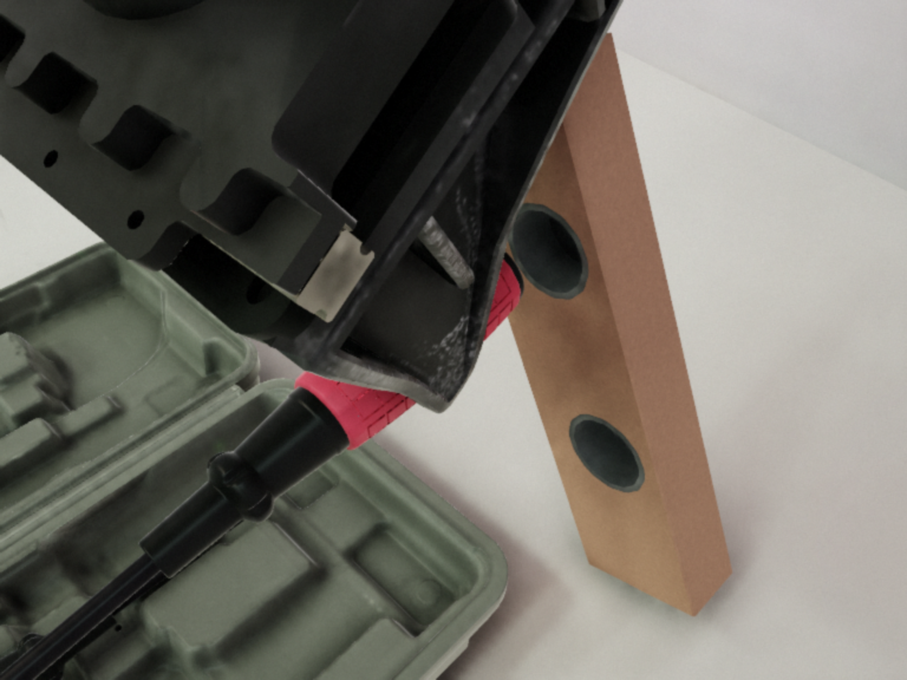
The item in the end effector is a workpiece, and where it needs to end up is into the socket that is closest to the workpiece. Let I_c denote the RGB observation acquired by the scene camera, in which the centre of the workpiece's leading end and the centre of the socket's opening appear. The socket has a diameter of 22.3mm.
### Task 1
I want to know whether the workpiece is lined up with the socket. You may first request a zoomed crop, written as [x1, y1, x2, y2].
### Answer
[150, 0, 680, 530]
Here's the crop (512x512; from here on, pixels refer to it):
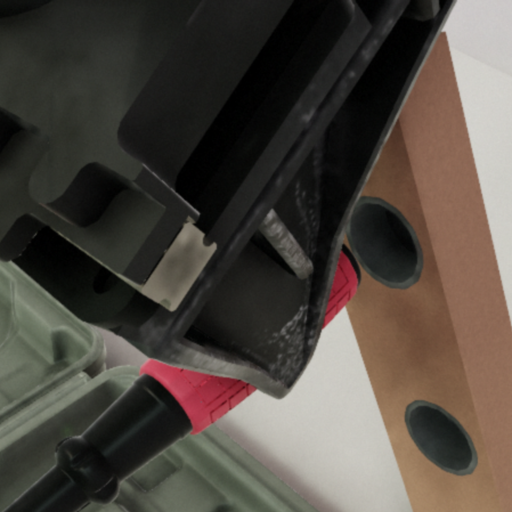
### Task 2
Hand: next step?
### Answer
Swing the workpiece's back end 6° toward the top of the picture and 4° toward the viewer, pivoting on its leading end. Shift the workpiece 3.3 mm toward the bottom of the picture and 1.7 mm toward the viewer. Then push it straight in.
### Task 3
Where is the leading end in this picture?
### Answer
[338, 257]
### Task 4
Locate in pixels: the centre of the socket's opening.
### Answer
[382, 243]
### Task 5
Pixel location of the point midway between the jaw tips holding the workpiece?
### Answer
[282, 320]
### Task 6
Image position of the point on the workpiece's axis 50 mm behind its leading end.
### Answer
[186, 386]
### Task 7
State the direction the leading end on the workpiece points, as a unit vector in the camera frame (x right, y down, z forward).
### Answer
[0.69, -0.60, 0.41]
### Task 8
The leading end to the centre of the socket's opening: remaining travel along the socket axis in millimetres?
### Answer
12.3 mm
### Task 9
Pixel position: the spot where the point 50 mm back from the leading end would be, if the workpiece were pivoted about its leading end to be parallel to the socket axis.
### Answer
[176, 364]
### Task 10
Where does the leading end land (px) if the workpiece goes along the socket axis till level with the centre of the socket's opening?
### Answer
[371, 235]
